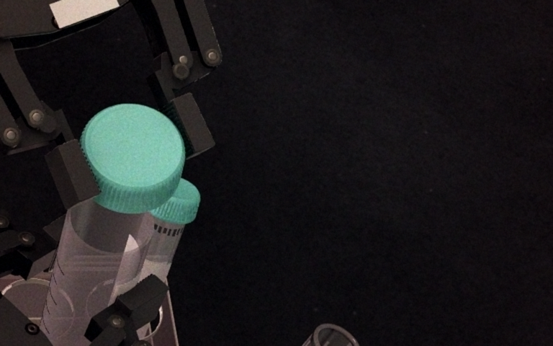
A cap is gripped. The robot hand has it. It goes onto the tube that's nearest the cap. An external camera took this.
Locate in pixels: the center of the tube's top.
(110,220)
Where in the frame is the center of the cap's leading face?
(128,167)
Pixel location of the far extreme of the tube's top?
(119,187)
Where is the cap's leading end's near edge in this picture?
(116,212)
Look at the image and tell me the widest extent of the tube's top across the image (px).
89 px
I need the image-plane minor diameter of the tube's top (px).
69 px
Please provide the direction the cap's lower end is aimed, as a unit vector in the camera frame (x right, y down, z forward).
[-0.20, 0.52, 0.83]
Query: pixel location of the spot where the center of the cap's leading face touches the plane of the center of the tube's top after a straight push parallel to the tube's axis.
(124,179)
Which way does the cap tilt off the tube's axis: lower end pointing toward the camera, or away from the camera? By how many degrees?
Away, 9°
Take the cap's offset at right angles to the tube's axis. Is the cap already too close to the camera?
No
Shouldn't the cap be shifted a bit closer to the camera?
Yes
